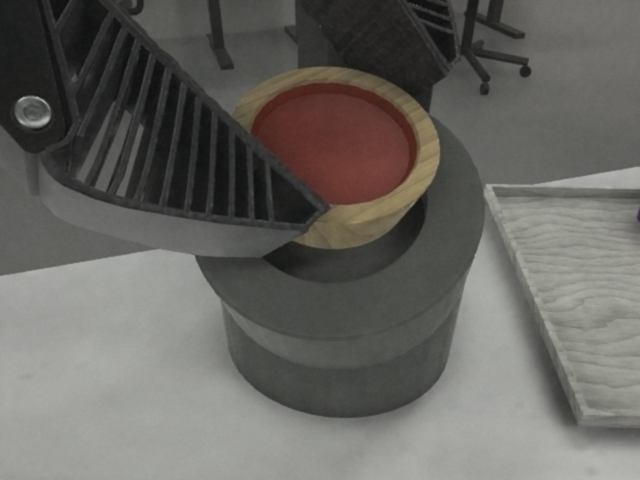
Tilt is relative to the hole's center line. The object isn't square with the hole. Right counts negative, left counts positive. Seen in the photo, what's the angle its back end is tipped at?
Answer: -10°

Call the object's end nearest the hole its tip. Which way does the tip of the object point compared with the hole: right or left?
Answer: Left

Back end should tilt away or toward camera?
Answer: toward

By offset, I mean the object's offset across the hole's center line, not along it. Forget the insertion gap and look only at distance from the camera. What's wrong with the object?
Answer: Too close to the camera.

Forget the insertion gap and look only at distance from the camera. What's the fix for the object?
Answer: Move it away from the camera.

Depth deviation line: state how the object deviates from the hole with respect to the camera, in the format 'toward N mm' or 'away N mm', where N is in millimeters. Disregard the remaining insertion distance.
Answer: toward 1 mm
